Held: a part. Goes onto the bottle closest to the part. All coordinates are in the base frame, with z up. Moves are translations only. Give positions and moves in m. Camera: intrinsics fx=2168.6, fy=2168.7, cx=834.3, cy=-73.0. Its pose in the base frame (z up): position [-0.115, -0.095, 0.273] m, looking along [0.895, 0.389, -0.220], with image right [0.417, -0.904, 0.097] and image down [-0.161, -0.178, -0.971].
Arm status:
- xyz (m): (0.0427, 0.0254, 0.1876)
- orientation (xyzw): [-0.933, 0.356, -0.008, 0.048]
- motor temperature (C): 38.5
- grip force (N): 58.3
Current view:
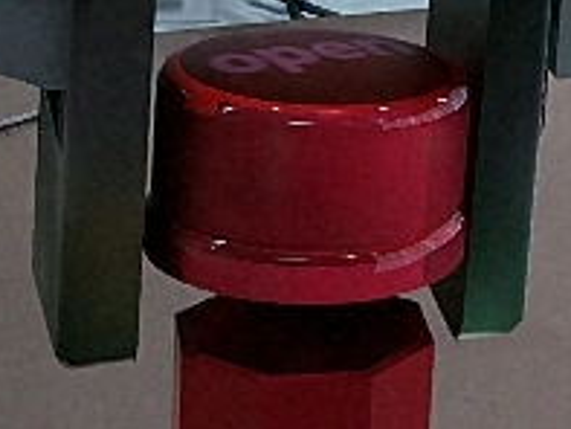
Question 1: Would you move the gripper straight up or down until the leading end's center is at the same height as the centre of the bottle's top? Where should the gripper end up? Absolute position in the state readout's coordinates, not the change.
(0.0427, 0.0254, 0.1805)
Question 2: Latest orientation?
[-0.933, 0.356, -0.008, 0.048]
